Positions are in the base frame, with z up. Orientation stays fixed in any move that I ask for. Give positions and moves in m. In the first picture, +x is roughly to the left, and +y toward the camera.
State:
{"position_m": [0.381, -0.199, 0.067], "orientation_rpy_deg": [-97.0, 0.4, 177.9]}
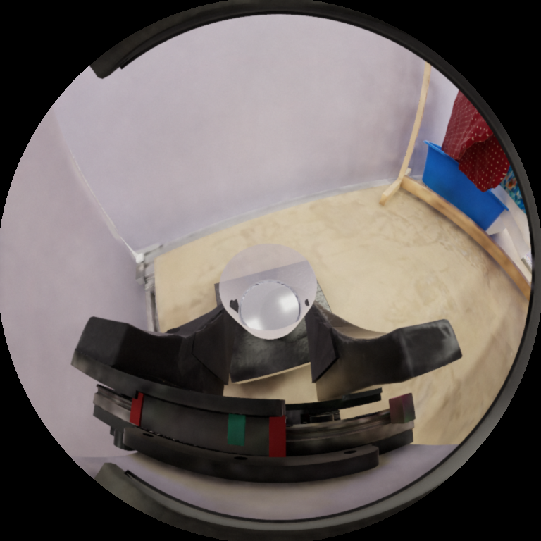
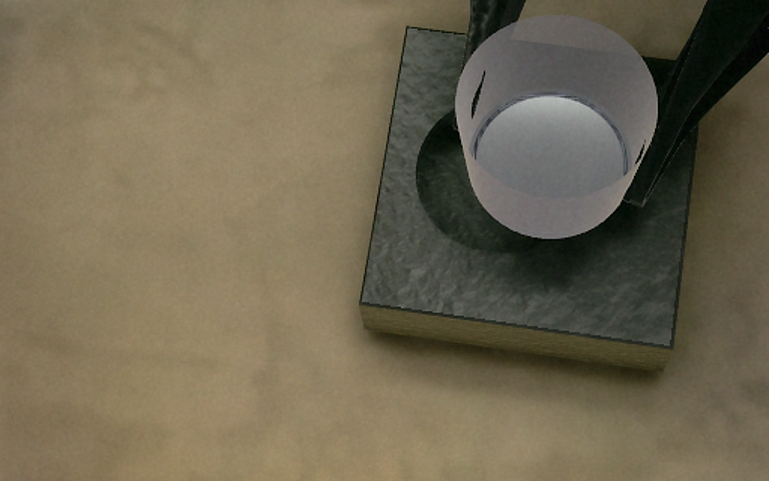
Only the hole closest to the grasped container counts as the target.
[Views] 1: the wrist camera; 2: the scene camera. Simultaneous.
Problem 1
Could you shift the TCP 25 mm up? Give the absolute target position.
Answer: [0.381, -0.199, 0.092]

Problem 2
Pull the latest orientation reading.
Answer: [-97.0, 0.4, 177.9]
